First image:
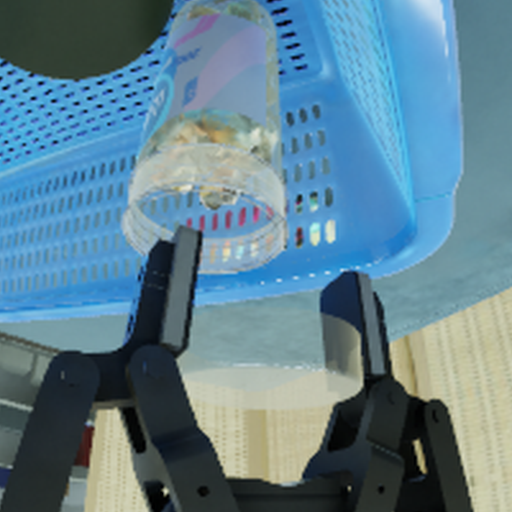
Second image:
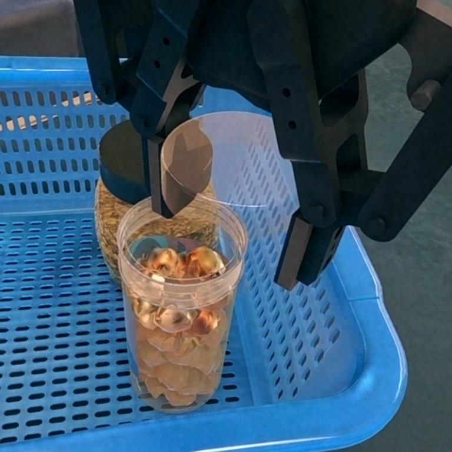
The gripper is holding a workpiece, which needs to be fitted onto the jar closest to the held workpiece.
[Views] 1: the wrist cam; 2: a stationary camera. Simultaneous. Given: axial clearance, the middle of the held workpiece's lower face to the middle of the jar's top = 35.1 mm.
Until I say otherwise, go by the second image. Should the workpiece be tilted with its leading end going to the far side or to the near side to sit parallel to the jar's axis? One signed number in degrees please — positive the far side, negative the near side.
1
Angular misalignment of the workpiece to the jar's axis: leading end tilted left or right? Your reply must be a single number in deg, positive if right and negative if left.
2
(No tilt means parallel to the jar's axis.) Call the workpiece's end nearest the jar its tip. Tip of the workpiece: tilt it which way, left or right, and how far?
2° to the left
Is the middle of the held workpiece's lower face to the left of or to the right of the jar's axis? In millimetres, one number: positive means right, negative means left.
19.2
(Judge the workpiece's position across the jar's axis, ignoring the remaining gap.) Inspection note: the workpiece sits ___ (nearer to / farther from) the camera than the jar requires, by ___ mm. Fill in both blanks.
Nearer to, 6.7 mm
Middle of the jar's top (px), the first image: [204, 236]
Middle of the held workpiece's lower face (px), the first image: [266, 343]
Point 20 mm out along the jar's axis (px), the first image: [200, 291]
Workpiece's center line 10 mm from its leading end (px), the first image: [266, 375]
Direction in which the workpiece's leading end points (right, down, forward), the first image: [0.02, -0.79, 0.61]
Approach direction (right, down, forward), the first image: [-0.02, -0.80, 0.61]
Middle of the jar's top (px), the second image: [183, 234]
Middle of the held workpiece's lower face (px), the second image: [237, 186]
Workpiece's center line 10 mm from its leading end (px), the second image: [239, 164]
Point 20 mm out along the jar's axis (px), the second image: [184, 199]
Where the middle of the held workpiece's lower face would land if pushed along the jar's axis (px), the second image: [227, 250]
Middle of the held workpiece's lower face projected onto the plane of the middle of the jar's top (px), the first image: [265, 242]
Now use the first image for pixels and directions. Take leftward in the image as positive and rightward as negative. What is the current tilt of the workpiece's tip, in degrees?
-2°
